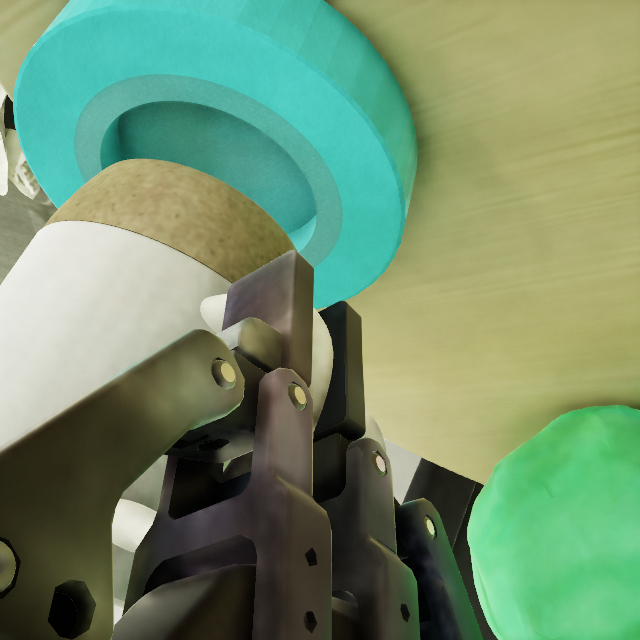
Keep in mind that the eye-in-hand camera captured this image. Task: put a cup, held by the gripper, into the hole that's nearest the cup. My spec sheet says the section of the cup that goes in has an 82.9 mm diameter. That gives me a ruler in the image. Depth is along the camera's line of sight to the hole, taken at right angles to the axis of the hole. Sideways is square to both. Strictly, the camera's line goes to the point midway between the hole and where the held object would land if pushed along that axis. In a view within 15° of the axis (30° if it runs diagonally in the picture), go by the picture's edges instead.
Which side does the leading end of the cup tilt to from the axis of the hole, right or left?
right
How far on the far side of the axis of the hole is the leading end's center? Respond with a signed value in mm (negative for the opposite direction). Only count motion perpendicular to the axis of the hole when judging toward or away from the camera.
-12.0
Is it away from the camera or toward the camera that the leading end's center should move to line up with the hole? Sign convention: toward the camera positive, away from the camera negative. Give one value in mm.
-12.0
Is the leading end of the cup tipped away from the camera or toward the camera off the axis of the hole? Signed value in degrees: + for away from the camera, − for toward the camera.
-8
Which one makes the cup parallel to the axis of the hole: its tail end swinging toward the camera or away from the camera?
toward
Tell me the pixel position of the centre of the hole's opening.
(208, 195)
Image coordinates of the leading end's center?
(202, 235)
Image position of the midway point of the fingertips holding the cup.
(292, 301)
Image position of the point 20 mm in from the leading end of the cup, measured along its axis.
(176, 282)
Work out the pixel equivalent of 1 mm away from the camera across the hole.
1.7
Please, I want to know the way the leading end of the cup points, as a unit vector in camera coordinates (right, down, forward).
[0.34, -0.83, 0.44]
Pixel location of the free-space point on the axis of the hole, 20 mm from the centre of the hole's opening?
(190, 234)
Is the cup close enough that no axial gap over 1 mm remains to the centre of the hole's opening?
no
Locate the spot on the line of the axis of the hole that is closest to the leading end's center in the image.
(183, 249)
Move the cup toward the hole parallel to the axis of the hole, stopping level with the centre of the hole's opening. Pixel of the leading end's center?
(226, 180)
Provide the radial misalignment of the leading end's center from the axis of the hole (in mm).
12.6
